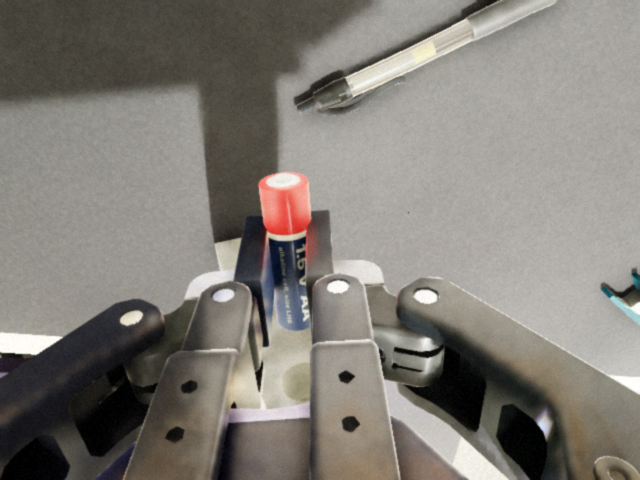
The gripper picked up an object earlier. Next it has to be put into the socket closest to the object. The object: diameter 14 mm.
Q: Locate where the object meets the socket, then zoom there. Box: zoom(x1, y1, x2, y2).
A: zoom(160, 150, 440, 430)
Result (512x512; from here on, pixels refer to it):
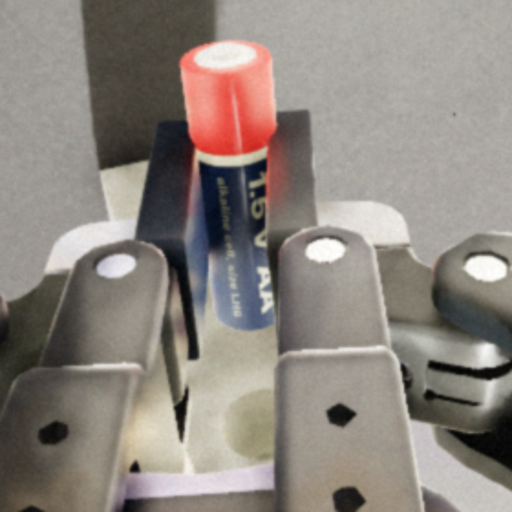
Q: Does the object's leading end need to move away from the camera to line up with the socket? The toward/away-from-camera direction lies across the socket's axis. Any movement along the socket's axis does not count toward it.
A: No
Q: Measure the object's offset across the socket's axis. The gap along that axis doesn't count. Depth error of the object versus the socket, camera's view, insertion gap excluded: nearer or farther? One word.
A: farther
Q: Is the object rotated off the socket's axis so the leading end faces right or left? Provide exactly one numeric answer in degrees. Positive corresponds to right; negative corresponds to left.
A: 0
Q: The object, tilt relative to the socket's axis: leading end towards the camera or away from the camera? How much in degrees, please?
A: 1 deg towards
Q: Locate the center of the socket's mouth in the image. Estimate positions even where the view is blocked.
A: (267, 422)
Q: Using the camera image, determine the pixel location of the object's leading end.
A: (252, 308)
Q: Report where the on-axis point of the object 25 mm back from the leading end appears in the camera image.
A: (239, 191)
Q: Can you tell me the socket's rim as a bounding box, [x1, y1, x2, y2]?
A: [221, 388, 313, 460]
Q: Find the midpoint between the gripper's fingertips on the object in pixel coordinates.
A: (240, 169)
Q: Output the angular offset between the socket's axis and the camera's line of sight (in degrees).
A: 42
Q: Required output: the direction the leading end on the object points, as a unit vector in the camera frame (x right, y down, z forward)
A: [0.06, 0.87, 0.49]
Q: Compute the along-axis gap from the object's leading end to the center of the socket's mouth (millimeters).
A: 28
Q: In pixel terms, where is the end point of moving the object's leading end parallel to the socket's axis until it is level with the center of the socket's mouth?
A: (263, 415)
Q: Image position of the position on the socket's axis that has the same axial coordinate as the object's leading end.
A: (256, 315)
